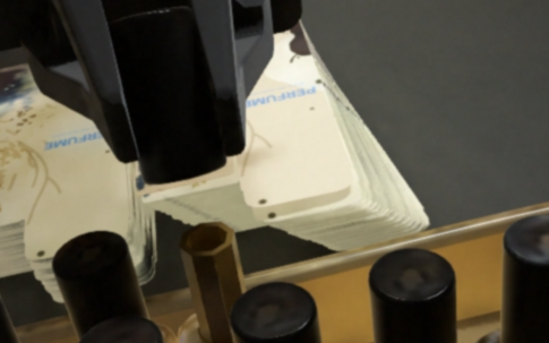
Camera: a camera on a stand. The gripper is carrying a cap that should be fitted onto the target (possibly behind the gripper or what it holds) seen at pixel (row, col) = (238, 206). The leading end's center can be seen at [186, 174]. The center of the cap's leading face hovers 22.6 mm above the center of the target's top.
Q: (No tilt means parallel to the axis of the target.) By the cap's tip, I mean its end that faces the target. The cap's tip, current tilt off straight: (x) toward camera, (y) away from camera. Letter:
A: x
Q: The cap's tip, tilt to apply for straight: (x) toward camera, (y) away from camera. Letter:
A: y
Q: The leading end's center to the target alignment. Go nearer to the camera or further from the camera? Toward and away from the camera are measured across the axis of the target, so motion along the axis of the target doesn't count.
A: further
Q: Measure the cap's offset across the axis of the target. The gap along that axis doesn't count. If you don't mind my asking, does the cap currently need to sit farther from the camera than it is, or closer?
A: farther
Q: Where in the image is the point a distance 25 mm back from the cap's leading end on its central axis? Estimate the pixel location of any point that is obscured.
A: [153, 40]
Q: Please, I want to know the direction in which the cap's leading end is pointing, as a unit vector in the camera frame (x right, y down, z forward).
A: [0.22, 0.97, 0.13]
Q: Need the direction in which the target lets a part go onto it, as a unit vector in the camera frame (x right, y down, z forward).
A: [0.13, 0.84, 0.53]
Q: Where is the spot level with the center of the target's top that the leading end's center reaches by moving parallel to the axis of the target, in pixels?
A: [208, 269]
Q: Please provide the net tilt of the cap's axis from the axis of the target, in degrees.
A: 25°
